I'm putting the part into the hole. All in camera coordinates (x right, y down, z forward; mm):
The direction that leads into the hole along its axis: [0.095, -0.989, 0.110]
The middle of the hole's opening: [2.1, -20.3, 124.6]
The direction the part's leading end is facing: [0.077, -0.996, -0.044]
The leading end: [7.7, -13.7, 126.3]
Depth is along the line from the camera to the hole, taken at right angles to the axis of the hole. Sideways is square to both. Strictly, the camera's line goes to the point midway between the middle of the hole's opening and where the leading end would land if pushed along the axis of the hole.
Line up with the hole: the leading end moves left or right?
left
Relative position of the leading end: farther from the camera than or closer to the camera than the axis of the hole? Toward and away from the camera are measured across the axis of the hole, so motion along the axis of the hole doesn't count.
farther
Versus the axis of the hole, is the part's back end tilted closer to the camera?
no
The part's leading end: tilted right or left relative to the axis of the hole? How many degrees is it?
left, 1°
